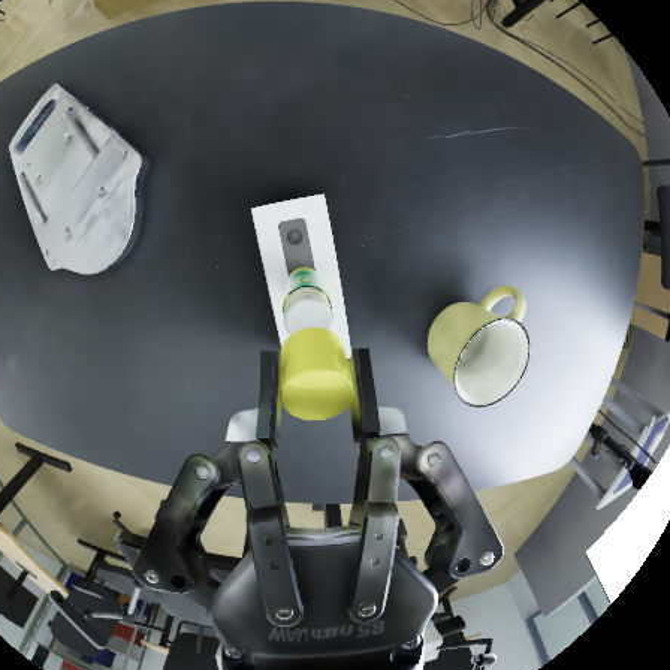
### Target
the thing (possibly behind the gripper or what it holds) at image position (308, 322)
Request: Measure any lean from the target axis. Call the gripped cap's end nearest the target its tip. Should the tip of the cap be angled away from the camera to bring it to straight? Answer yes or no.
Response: yes
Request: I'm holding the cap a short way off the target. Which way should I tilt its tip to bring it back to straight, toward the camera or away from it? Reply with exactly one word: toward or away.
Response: away
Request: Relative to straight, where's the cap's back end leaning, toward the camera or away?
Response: It's leaning away from the camera.
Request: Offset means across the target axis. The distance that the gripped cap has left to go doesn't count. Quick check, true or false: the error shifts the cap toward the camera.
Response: False
